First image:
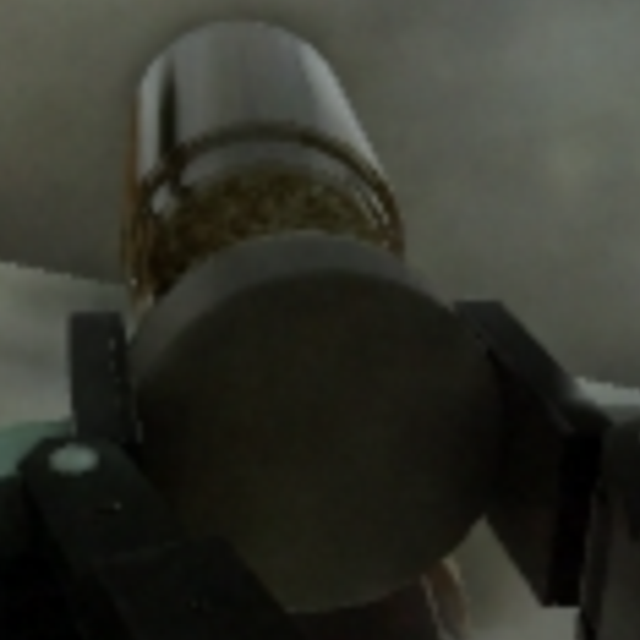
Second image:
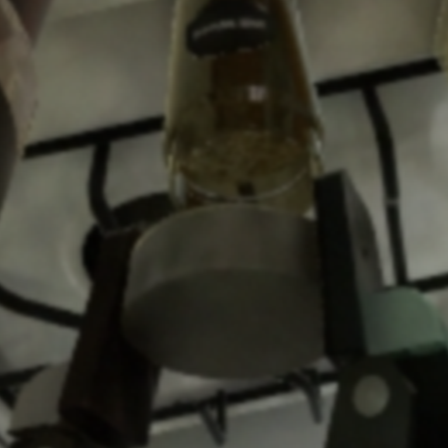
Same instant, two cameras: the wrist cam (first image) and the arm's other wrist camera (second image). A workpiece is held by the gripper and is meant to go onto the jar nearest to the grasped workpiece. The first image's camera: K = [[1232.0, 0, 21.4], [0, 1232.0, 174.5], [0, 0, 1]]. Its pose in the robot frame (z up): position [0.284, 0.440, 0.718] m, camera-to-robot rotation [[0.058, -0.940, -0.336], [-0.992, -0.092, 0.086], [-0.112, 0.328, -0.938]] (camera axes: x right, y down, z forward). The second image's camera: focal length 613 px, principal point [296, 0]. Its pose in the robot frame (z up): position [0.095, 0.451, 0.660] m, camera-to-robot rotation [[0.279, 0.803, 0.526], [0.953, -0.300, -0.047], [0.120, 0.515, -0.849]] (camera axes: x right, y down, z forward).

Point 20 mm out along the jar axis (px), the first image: [277, 352]
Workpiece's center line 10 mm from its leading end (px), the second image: [237, 313]
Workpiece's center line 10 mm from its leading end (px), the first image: [310, 436]

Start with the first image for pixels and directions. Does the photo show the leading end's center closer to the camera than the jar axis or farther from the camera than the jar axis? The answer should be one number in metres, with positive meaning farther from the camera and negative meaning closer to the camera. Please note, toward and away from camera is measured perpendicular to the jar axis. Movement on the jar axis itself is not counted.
0.0042
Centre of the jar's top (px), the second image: [247, 185]
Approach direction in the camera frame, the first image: [0.11, -0.33, 0.94]

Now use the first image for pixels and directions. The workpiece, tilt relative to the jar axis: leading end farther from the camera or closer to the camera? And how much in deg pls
Farther, 1.7°
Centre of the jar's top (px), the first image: [266, 288]
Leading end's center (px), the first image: [293, 398]
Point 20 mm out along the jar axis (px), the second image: [252, 254]
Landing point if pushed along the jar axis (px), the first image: [277, 313]
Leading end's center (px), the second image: [239, 266]
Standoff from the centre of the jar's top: 0.0248 m
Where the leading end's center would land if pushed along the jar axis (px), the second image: [234, 178]
